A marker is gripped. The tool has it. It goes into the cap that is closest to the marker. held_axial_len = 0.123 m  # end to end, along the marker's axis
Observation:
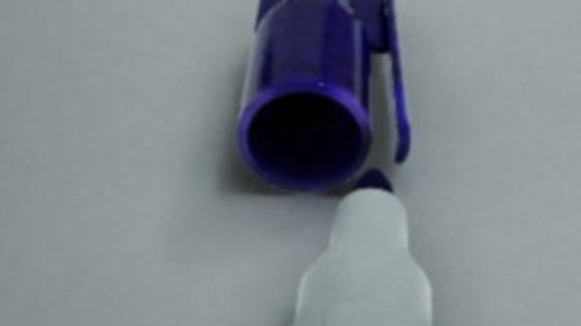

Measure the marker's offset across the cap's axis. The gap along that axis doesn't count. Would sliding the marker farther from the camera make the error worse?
No
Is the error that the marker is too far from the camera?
No
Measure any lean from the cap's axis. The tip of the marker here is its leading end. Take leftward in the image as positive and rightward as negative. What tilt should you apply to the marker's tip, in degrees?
2°
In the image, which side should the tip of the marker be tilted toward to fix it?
Left
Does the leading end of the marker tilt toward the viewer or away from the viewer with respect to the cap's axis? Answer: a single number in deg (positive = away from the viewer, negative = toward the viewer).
-3
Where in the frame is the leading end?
(373, 172)
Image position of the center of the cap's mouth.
(304, 139)
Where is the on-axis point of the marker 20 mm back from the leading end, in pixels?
(365, 298)
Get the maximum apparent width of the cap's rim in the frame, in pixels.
114 px
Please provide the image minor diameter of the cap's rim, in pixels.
94 px
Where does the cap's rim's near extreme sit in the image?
(305, 91)
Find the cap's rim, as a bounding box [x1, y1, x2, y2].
[247, 91, 361, 185]
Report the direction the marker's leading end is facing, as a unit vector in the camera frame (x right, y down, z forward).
[-0.09, -0.56, 0.82]
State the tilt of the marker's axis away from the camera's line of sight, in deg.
37 degrees
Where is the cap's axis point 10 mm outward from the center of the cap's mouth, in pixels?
(300, 188)
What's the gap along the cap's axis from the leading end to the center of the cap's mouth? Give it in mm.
13 mm
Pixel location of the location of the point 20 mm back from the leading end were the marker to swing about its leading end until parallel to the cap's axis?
(374, 290)
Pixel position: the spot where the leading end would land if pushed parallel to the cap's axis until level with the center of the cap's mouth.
(373, 112)
